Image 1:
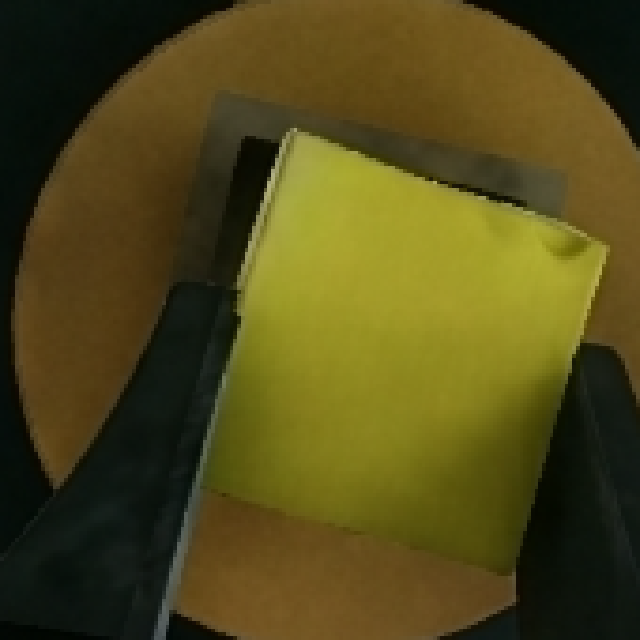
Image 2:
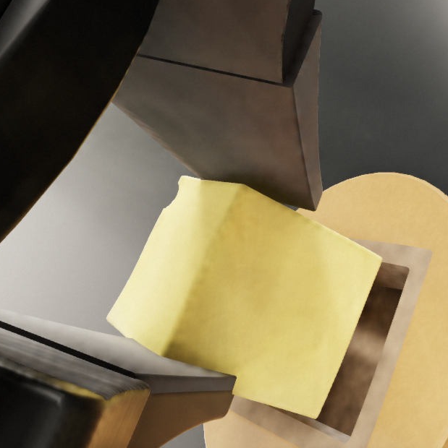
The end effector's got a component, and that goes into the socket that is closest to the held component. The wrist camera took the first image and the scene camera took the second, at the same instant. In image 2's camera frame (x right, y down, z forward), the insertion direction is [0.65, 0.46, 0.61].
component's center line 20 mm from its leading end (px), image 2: (232, 284)
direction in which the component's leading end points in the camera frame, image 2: [0.72, 0.44, 0.53]
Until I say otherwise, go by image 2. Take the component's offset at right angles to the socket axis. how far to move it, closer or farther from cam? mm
closer, 1.2 mm
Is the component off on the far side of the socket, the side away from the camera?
Yes
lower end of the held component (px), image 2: (309, 317)
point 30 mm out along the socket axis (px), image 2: (214, 282)
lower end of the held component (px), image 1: (375, 319)
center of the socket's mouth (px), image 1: (354, 317)
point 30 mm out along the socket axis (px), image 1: (372, 382)
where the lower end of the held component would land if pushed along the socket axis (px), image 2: (322, 324)
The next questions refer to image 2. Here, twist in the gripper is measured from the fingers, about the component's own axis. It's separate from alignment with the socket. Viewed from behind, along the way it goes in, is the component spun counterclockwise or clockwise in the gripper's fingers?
clockwise
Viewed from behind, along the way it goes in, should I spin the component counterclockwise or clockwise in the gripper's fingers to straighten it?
counterclockwise
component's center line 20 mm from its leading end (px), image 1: (388, 340)
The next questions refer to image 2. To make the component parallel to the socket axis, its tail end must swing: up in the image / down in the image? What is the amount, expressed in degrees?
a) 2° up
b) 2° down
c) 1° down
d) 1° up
a
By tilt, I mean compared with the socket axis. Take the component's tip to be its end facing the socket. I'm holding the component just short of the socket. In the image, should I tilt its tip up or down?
Down
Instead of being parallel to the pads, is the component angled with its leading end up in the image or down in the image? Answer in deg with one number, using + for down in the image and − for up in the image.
0
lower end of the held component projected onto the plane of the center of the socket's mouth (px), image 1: (372, 311)
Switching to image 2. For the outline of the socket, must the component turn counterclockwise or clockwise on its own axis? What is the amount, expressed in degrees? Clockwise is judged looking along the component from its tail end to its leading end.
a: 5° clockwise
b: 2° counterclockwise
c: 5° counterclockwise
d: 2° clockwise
c
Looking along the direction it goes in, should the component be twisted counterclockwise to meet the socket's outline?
Yes.
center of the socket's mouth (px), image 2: (322, 333)
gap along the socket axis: 4.2 mm
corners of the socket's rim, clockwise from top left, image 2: (301, 249), (412, 266), (349, 445), (241, 393)
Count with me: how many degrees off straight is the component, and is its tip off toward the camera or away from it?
6 degrees, toward the camera.
